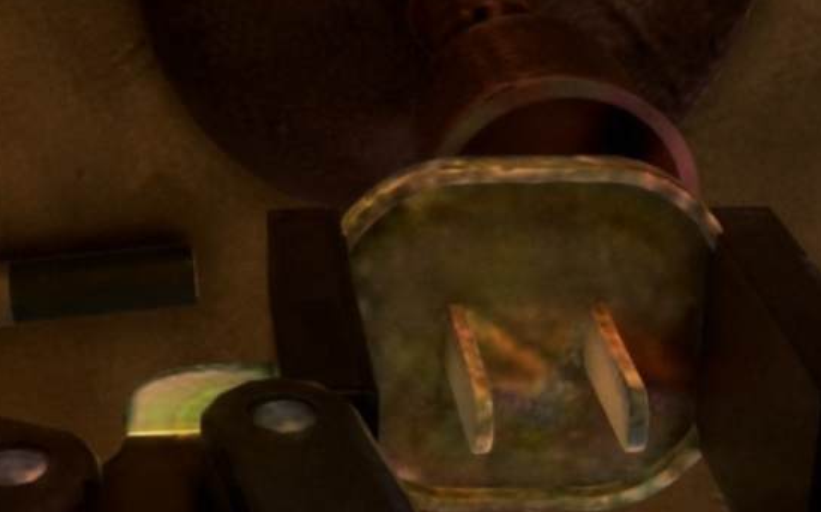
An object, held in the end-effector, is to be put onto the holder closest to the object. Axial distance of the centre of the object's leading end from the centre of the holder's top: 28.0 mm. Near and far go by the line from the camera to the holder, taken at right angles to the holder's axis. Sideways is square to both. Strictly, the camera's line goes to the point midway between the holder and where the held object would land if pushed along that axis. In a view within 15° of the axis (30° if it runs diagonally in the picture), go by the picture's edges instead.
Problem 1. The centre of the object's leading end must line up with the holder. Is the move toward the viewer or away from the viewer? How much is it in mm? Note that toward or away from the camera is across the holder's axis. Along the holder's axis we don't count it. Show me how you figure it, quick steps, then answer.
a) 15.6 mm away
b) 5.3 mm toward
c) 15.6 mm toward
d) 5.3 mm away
Leading end at (520, 328), holder at (559, 209)
Gap along the axis ≈ 28.0 mm
Pushed straight on, it lands at (474, 193)
Its miss has a component of 44.4 px toward the viewer
Scale that way ≈ 8.39 px/mm
Offset = 44.4 / 8.39 = 5.3 mm
Answer: d
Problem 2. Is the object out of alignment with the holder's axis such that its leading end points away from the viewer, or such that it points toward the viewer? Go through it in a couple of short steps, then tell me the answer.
Leading end at (520, 328)
10 mm back along its center line: (541, 379)
If it were straight, that would be at (541, 387)
The difference has a component of 7.7 px toward the viewer
At about 9.89 px/mm, that's 7.7 / 9.89 = 0.8 mm
Its tail end leans asin(0.8 / 10) = 5° that way, so its leading end points away from the viewer
Answer: Away
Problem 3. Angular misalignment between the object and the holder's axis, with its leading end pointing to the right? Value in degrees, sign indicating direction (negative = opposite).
-1
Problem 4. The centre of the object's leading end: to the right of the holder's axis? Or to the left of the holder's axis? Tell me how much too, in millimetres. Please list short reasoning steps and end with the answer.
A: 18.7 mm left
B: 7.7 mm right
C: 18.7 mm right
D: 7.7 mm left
Leading end at (520, 328), holder at (559, 209)
Gap along the axis ≈ 28.0 mm
Pushed straight on, it lands at (474, 193)
Its miss has a component of 73.9 px to the left
Scale that way ≈ 9.54 px/mm
Offset = 73.9 / 9.54 = 7.7 mm
Answer: D
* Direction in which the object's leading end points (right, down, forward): [0.00, -0.30, 0.96]
